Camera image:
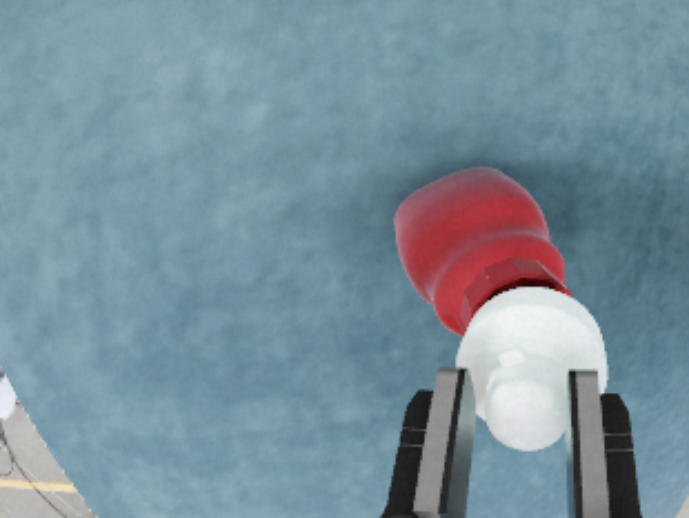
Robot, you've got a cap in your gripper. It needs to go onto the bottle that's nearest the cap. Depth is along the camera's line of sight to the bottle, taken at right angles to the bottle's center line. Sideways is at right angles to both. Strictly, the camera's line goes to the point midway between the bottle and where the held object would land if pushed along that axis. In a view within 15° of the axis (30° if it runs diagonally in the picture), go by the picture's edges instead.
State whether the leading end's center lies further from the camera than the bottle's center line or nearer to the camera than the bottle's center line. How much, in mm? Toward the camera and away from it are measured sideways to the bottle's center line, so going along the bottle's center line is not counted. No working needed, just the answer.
Further, 2 mm
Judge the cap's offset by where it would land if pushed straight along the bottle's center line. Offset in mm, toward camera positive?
-2 mm
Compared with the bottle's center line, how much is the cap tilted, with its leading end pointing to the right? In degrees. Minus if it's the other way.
16
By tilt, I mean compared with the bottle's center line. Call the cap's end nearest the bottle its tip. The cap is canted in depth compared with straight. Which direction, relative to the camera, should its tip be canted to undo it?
Toward the camera
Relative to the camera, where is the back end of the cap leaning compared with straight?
Toward the camera
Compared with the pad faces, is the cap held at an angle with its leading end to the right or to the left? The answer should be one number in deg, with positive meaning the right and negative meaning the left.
1
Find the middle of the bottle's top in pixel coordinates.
[523, 325]
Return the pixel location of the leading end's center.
[533, 352]
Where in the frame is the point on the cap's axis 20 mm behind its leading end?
[529, 387]
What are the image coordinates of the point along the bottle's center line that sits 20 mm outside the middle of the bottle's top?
[545, 361]
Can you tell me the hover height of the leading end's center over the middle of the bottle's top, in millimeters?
12 mm
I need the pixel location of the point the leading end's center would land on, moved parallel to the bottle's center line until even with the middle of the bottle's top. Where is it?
[522, 332]
